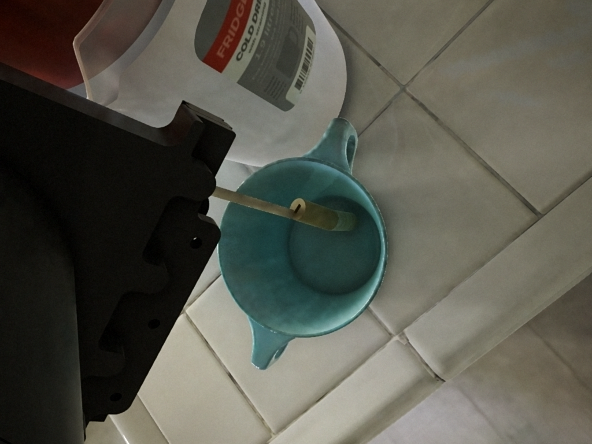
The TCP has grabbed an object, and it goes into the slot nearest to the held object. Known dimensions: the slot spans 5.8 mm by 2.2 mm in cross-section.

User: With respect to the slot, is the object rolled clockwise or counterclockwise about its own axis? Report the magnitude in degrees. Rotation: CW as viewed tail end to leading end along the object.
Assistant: Unclear from this view: probably between 10.0 degrees counterclockwise and 46.0 degrees counterclockwise. A closer look or another angle would help.
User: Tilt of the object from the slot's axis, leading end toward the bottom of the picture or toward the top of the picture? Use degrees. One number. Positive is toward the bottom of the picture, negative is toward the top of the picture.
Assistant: -0.7
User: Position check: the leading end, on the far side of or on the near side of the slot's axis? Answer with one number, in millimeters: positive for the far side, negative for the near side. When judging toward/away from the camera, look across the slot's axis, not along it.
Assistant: +2.7
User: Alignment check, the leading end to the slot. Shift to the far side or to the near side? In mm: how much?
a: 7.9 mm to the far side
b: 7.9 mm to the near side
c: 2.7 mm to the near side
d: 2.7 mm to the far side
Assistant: c
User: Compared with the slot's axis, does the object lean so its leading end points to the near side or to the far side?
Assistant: Far side
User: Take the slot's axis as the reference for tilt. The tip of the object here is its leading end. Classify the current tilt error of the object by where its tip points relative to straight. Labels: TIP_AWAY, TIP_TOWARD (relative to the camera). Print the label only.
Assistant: TIP_AWAY
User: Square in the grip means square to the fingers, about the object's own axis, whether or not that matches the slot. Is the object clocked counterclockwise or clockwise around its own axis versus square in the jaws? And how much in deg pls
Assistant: Can't tell exactly from this view: probably between 12.0 degrees clockwise and 25.0 degrees counterclockwise. I'd look again from closer, or from another side.
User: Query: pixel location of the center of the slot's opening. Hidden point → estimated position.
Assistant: (297, 209)
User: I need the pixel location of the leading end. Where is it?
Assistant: (291, 214)
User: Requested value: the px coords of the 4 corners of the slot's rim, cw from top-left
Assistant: (299, 203), (301, 205), (295, 214), (293, 212)
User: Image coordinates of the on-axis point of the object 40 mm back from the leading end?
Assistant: (233, 197)
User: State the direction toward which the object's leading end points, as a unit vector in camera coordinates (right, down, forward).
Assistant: [0.67, 0.19, 0.72]
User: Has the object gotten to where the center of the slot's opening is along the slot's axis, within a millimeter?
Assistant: Yes
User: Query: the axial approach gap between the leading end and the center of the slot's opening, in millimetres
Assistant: 0.1 mm
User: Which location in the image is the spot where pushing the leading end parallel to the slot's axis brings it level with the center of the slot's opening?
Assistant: (292, 214)
